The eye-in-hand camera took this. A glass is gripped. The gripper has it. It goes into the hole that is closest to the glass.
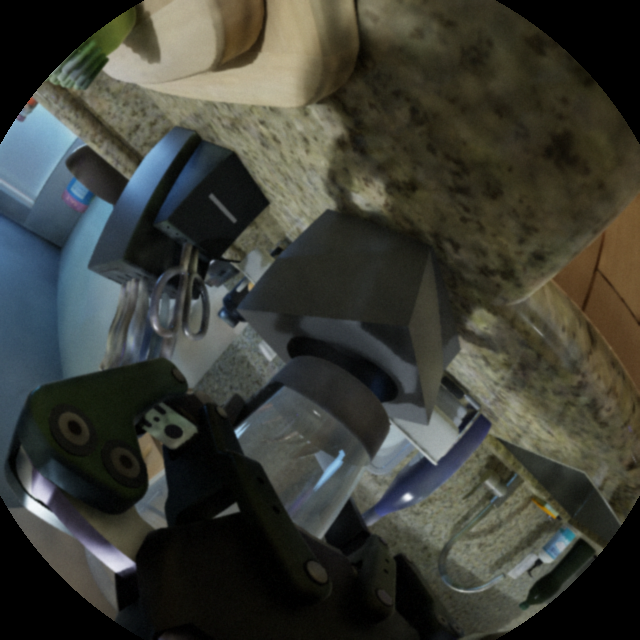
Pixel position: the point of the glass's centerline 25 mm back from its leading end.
(313,429)
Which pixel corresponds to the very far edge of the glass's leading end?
(328,414)
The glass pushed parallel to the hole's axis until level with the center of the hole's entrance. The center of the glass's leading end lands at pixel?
(349,375)
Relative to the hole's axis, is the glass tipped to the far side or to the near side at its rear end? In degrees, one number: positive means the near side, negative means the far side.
9
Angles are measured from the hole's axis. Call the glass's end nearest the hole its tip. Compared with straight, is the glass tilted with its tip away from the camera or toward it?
It's tilted with its tip away from the camera.
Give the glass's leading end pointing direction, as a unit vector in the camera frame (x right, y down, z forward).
[0.60, -0.58, 0.55]
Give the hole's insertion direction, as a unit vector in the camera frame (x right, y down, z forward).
[0.44, -0.76, 0.48]
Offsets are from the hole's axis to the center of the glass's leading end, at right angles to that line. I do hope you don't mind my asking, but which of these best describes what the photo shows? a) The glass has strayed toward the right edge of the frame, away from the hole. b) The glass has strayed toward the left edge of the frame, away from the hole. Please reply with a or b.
a
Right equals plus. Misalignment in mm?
5.5 mm
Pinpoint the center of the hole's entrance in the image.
(340,374)
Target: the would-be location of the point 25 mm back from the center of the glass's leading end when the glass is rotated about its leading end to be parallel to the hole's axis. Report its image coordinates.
(320,434)
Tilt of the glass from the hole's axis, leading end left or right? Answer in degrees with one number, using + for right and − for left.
12
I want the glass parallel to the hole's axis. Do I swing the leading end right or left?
left
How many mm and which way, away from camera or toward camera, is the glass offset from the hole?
5.8 mm toward the camera.
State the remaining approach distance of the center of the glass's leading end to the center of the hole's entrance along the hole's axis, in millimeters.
16.6 mm
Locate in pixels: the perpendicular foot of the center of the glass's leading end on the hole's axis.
(329,396)
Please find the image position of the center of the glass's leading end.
(338,398)
